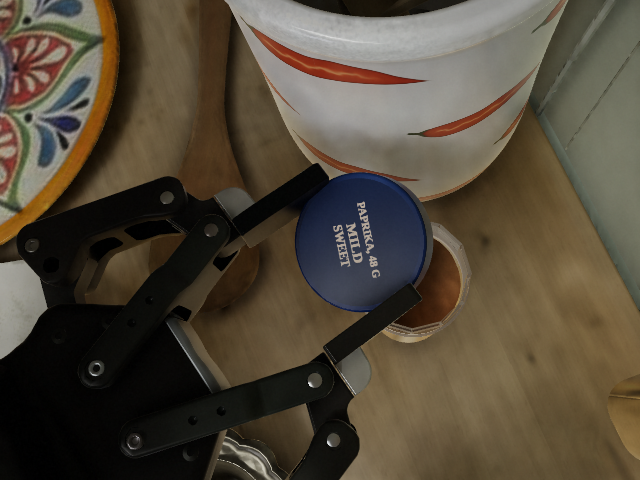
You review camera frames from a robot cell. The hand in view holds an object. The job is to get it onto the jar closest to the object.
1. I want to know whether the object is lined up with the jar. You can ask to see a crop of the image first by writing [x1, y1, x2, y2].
[230, 50, 580, 400]
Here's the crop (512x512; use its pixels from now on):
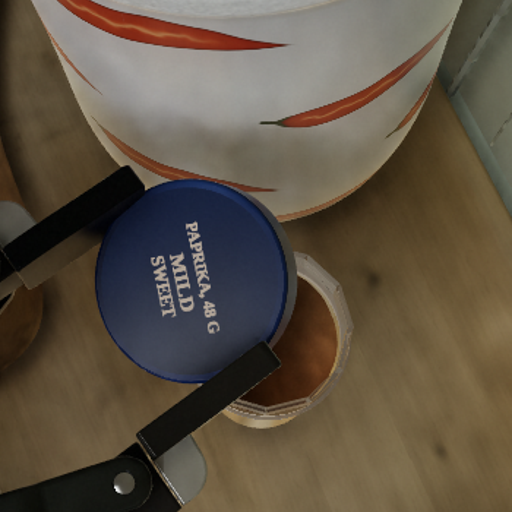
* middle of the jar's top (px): [266, 326]
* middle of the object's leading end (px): [200, 280]
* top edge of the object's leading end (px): [191, 182]
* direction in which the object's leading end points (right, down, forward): [0.36, -0.02, 0.93]

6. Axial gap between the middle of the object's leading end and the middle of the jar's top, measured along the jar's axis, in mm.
Hard to tell from nearly end-on: roughly 1 to 24 mm. A side view would help.
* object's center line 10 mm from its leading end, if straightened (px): [197, 270]
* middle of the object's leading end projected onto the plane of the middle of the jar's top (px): [202, 287]
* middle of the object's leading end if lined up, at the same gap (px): [266, 320]

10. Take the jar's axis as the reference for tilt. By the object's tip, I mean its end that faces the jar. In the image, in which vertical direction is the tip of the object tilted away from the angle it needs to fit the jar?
Up

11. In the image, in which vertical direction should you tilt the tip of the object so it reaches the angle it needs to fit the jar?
Down

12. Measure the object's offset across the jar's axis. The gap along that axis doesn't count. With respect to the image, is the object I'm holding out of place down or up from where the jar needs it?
up

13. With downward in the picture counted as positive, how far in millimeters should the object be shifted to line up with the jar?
+11.0 mm

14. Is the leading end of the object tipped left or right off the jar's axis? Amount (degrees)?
right, 13°
